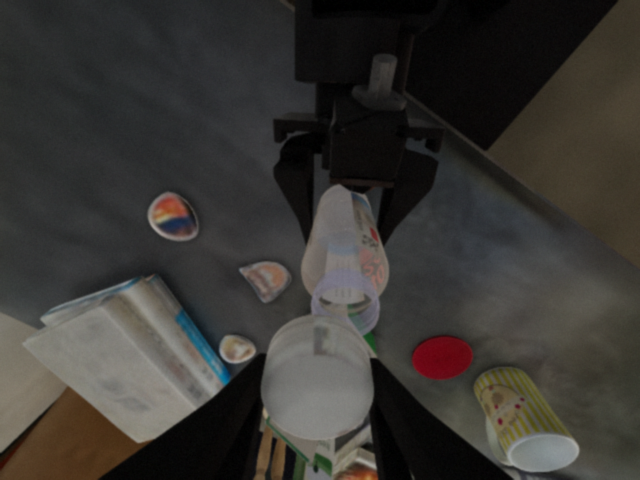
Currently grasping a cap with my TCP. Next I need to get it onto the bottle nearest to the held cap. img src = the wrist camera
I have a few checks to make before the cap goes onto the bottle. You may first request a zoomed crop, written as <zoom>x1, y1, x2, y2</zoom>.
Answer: <zoom>210, 250, 420, 460</zoom>
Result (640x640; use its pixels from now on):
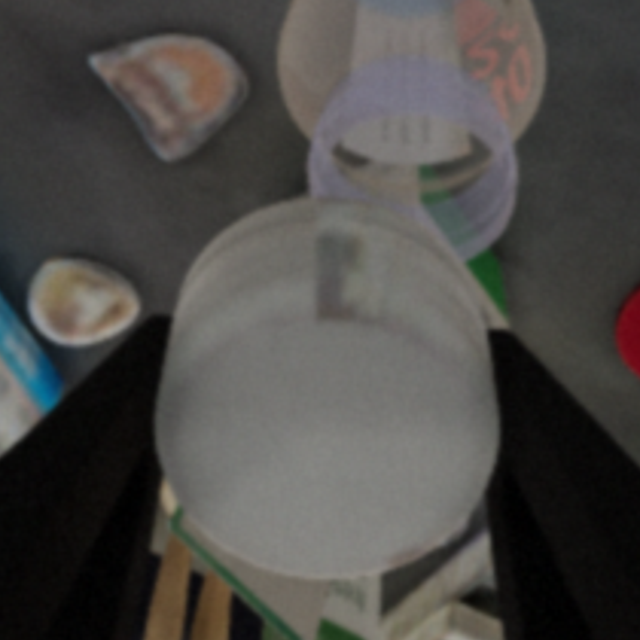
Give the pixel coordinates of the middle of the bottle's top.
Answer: (411, 195)
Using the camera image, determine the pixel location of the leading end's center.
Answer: (329, 329)
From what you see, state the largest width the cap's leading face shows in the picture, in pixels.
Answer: 304
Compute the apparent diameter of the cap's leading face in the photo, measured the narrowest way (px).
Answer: 262
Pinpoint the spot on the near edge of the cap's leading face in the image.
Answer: (331, 190)
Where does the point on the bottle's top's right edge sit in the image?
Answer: (516, 202)
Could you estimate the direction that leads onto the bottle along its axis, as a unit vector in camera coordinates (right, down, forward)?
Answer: [0.08, -0.40, 0.91]
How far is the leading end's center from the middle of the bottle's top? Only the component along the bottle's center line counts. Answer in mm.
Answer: 29 mm
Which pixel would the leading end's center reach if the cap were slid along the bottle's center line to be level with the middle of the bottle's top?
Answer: (343, 192)
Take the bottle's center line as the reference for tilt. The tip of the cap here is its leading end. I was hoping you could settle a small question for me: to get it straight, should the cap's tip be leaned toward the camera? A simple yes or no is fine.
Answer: Yes
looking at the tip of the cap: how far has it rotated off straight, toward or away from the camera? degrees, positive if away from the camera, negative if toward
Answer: +10.4°
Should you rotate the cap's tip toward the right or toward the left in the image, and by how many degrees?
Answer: Toward the right, 3.9°
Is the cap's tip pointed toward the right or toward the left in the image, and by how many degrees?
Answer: Toward the left, 3.9°
